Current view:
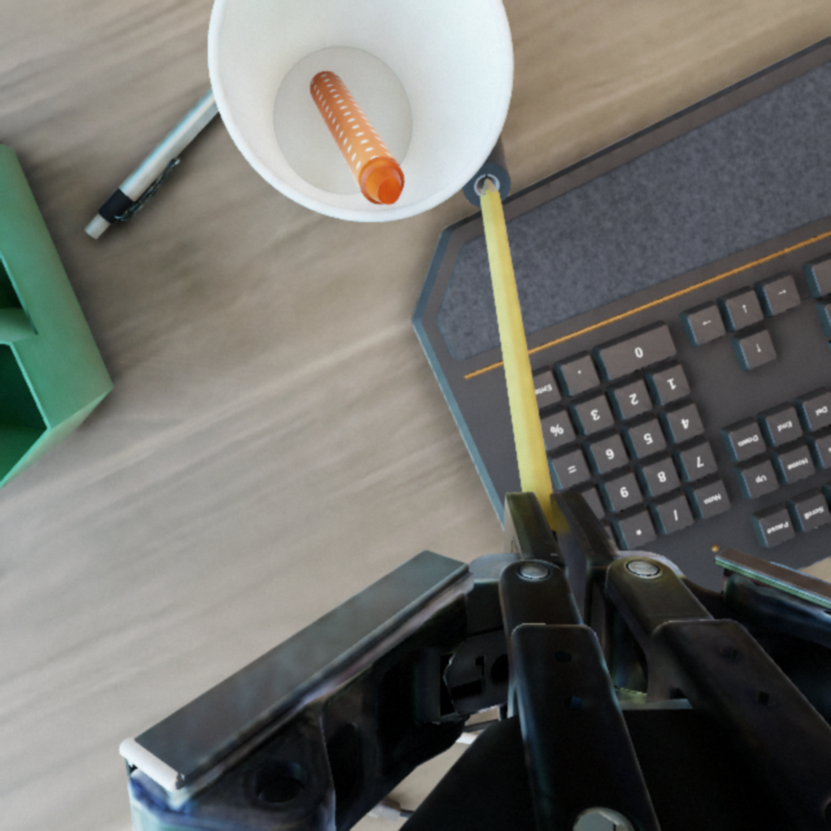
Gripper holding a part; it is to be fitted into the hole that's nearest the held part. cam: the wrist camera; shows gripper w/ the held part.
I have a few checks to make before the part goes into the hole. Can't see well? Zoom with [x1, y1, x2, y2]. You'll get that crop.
[410, 110, 540, 240]
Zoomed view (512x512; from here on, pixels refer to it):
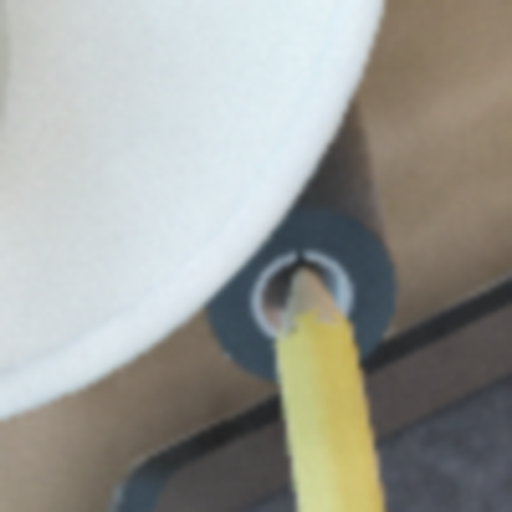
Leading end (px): [301, 255]
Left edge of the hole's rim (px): [260, 307]
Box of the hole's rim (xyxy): [260, 260, 343, 337]
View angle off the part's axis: 30°
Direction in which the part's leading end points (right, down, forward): [-0.02, -0.75, 0.67]
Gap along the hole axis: 5.8 mm
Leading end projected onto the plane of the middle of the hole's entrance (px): [296, 227]
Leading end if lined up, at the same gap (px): [306, 328]
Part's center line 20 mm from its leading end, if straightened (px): [317, 360]
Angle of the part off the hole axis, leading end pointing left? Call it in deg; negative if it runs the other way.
0
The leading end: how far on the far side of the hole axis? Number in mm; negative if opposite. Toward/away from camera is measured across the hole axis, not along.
-7.5
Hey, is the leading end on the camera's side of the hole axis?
Yes
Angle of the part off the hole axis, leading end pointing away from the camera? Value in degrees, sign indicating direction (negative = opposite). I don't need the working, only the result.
-3
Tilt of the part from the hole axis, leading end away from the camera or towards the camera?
Towards
